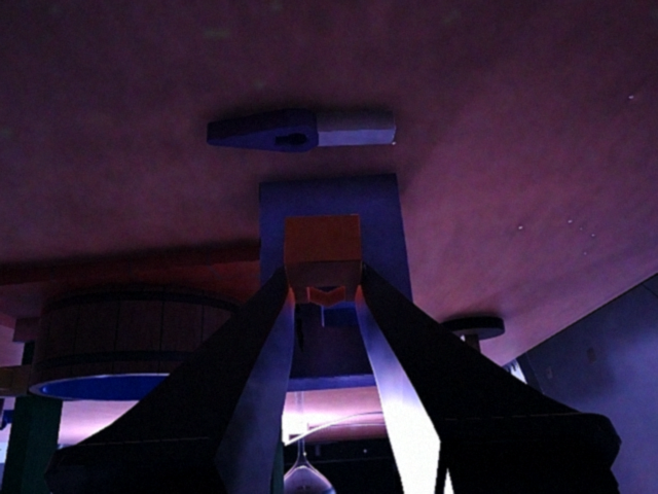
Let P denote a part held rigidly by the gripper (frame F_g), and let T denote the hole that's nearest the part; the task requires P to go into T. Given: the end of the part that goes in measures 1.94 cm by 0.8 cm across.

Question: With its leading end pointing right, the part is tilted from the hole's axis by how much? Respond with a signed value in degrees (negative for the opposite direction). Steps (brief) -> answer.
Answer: Leading end at (327, 302)
30 mm back along its center line: (323, 256)
If it were straight, that would be at (324, 272)
The difference has a component of 0.5 px left
At about 3.72 px/mm, that's 0.5 / 3.72 = 0.1 mm
Its back end leans asin(0.1 / 30) = 0° that way
Answer: 0

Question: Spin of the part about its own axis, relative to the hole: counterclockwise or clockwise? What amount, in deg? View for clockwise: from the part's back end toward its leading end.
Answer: Clockwise, 2 degrees

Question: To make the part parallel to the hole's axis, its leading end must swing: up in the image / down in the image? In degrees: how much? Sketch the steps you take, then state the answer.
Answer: Leading end at (327, 302)
30 mm back along its center line: (323, 256)
If it were straight, that would be at (324, 272)
The difference has a component of 15.7 px up in the image
At about 3.5 px/mm, that's 15.7 / 3.5 = 4.5 mm
Its back end leans asin(4.5 / 30) = 9° that way, so its leading end points down in the image
Answer: Up, 9 degrees
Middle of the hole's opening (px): (354, 308)
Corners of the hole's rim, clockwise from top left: (320, 294), (386, 290), (389, 322), (322, 327)
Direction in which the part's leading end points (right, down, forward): [0.03, 0.51, 0.86]
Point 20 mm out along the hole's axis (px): (355, 291)
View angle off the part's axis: 24 degrees
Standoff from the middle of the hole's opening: 10.3 mm
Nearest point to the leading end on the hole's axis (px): (355, 300)
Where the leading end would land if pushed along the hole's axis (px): (328, 311)
